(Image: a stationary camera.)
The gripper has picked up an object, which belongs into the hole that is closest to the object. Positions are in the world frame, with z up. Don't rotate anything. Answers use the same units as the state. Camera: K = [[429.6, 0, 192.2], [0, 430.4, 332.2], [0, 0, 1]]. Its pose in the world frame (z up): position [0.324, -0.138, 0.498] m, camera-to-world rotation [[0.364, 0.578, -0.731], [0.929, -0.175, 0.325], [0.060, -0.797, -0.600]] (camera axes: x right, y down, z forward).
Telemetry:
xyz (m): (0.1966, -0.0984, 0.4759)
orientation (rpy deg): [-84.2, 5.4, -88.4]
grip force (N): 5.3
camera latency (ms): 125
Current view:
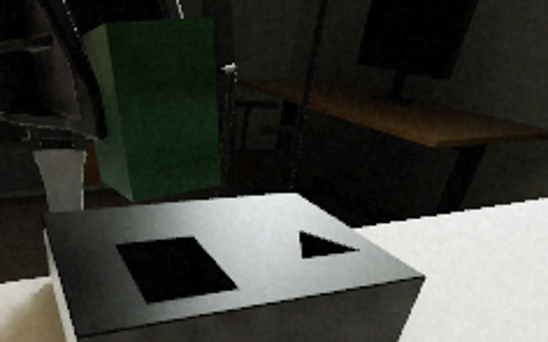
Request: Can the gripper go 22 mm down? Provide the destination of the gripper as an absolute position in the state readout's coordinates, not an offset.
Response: (0.1966, -0.0984, 0.4539)
